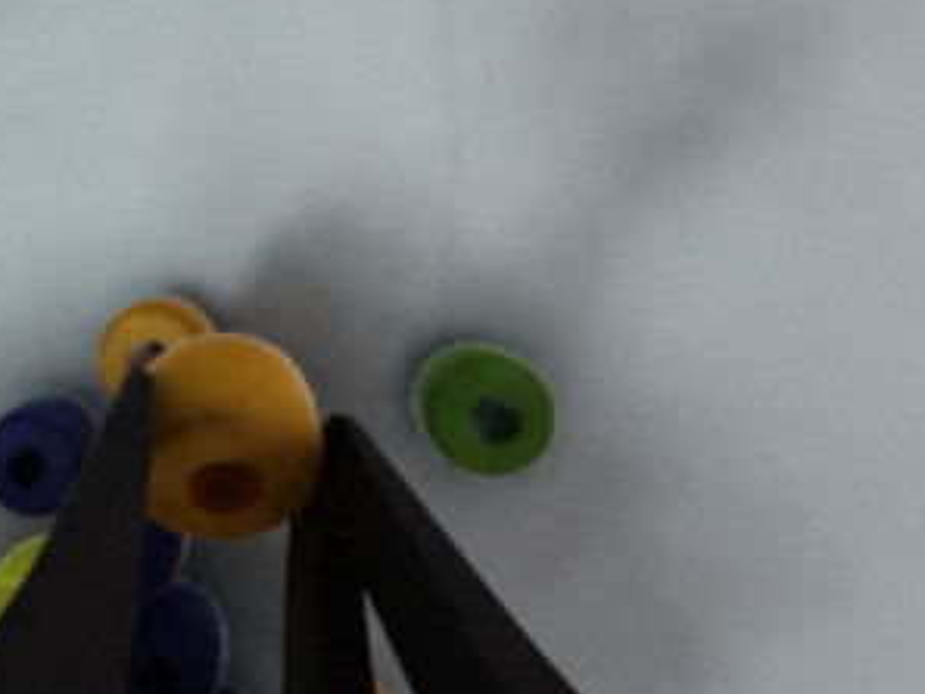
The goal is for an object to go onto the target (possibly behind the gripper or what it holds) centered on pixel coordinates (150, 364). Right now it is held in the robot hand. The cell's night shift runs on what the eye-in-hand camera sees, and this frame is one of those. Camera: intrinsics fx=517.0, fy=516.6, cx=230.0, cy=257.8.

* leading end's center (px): (220, 390)
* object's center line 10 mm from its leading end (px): (222, 438)
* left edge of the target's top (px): (96, 362)
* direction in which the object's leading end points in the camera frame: [-0.05, -0.49, 0.87]
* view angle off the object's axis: 44°
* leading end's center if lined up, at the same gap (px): (101, 411)
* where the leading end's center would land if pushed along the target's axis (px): (238, 347)
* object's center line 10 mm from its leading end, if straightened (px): (211, 411)
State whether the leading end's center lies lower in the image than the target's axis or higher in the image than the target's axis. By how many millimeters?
4.4 mm higher
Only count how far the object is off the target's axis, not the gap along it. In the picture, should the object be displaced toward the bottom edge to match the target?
Yes
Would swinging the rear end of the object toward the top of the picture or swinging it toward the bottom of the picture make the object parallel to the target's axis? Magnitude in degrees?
26° up
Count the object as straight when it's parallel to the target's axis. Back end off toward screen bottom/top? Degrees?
Toward screen bottom, 26°
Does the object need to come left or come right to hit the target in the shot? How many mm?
Left, 20.4 mm
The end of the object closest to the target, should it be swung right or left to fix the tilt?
It should be swung right.
